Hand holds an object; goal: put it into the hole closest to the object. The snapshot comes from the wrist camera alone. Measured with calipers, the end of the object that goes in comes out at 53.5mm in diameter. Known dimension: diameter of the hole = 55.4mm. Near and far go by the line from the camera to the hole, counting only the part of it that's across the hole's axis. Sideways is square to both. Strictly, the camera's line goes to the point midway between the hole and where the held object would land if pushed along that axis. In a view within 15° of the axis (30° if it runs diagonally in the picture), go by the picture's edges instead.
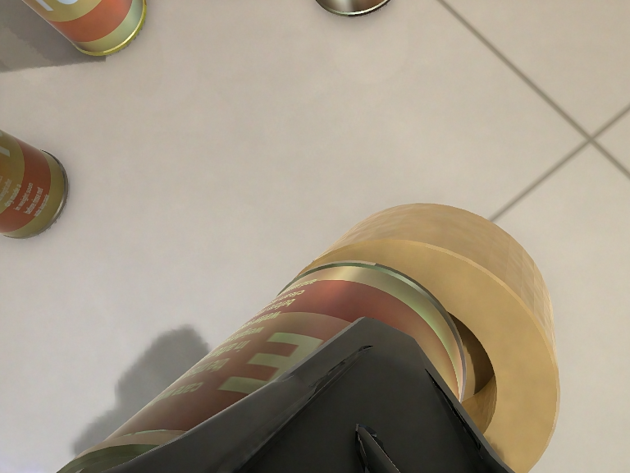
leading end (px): (358, 360)
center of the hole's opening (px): (399, 381)
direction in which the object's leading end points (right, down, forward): [0.32, -0.22, 0.92]
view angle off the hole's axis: 33 deg
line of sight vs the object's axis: 29 deg
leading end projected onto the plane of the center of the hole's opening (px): (379, 325)
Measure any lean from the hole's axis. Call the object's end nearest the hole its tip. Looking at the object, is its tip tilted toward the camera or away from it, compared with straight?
away
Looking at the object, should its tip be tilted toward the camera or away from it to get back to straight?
toward
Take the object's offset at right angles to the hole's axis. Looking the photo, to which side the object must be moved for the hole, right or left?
Right
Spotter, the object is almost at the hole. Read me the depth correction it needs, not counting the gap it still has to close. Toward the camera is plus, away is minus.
-13.7 mm
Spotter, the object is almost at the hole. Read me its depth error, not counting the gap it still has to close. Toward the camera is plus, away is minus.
+13.7 mm
